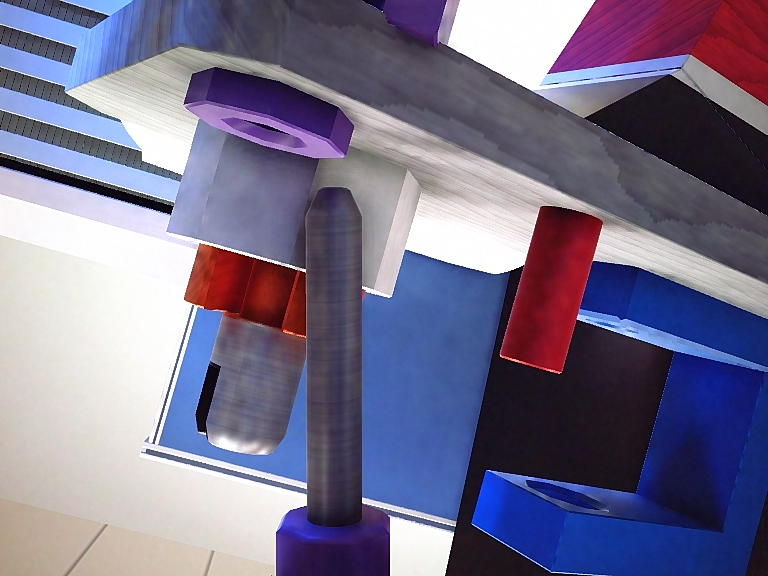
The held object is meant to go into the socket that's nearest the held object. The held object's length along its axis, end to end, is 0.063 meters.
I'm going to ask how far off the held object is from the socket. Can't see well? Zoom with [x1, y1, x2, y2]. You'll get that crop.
[110, 20, 500, 410]
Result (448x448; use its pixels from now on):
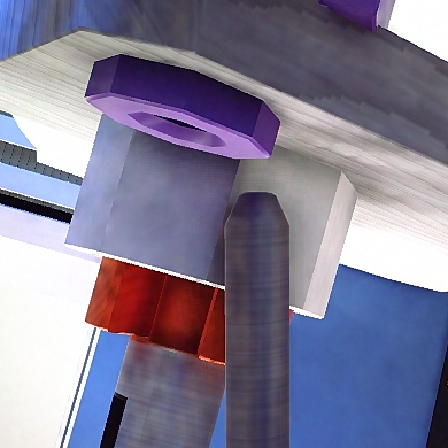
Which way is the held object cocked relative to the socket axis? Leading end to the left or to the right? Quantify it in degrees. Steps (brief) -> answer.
Leading end at [257, 193]
20 mm back along its center line: [257, 378]
If it were straight, that would be at [206, 372]
The difference has a component of 51.5 px to the right
At about 9.29 px/mm, that's 51.5 / 9.29 = 5.5 mm
Its tail end leans asin(5.5 / 20) = 16° that way, so its leading end points to the left
Answer: 16° left
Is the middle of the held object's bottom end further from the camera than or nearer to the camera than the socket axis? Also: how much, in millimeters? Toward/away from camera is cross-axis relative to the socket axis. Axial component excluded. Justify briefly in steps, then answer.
Leading end at [257, 193], socket at [178, 130]
Gap along the axis ≈ 3.3 mm
Pushed straight in, it lands at [265, 163]
Its miss has a component of 6.7 px further from the camera
Scale that way ≈ 1.58 px/mm
Offset = 6.7 / 1.58 = 4.2 mm
Answer: 4.2 mm further
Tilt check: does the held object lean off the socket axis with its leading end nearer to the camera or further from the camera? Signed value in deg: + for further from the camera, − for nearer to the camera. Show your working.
If it were straight, the held object would be seen about 83° from end-on
It's seen about 86° from end-on
Its tail end leans 86 - 83 = 3° further from the camera, so its leading end points nearer to the camera
Answer: -3
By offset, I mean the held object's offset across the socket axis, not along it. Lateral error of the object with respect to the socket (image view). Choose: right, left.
Right
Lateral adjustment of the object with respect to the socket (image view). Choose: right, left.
Left
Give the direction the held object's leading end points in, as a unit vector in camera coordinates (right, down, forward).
[0.00, -1.00, -0.06]
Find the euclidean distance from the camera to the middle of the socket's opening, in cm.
9.6 cm
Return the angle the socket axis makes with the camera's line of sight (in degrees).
80
